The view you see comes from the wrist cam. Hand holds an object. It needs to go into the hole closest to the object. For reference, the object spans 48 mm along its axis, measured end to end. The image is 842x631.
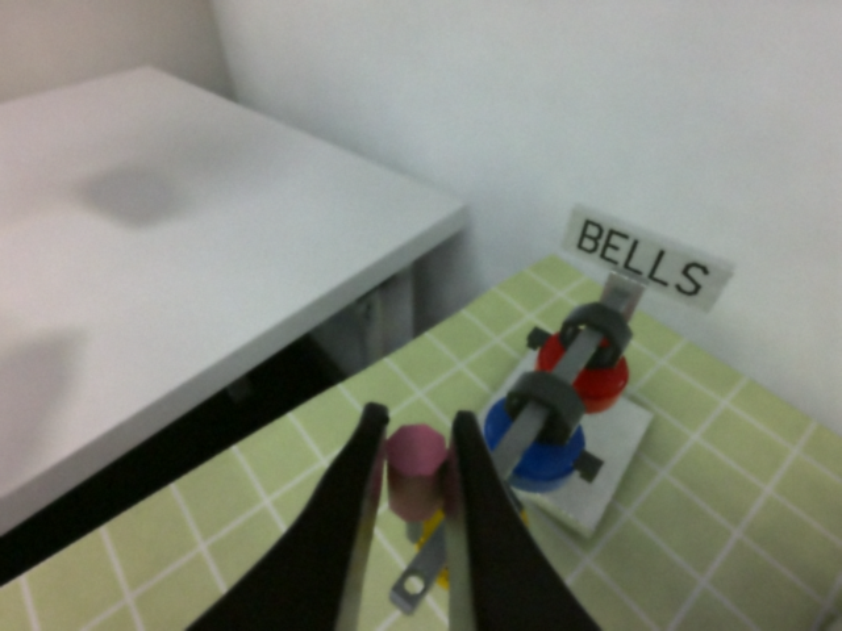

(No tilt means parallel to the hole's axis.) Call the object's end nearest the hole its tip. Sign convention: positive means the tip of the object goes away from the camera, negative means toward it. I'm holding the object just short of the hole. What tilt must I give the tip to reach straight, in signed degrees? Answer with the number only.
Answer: 7

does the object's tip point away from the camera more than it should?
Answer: no

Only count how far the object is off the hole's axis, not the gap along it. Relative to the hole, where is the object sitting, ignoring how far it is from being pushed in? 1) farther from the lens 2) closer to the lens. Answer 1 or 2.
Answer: 1

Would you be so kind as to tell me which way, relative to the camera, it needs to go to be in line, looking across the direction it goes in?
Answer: Toward the camera
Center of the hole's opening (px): [414, 581]
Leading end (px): [414, 541]
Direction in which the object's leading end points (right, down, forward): [-0.02, 0.77, 0.63]
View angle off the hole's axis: 15 deg
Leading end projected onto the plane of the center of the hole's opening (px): [413, 551]
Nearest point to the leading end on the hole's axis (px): [414, 572]
